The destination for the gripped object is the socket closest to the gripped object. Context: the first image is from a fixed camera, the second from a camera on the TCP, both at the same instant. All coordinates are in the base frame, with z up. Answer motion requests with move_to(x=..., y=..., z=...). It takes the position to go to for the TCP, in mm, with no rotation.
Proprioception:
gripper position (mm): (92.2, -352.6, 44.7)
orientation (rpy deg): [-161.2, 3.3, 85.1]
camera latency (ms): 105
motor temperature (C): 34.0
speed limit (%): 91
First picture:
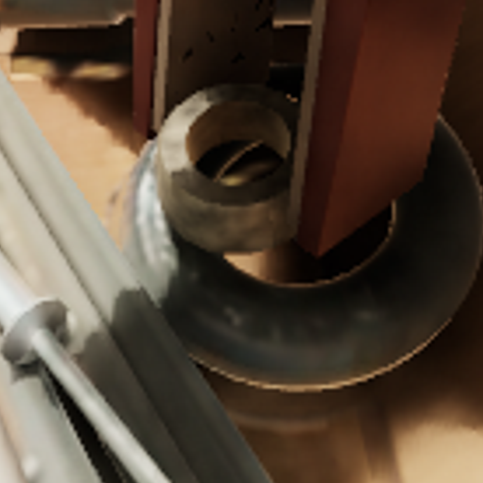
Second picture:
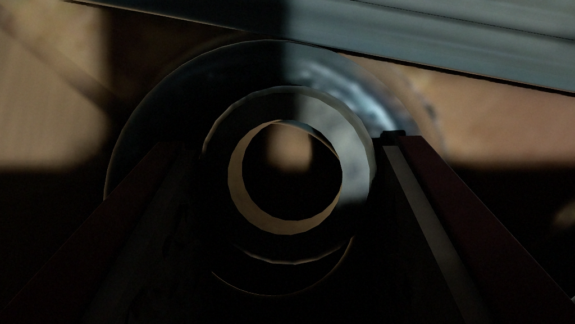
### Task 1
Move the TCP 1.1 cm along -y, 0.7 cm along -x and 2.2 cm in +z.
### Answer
move_to(x=85.2, y=-363.6, z=66.7)

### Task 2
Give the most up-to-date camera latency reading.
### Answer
105 ms
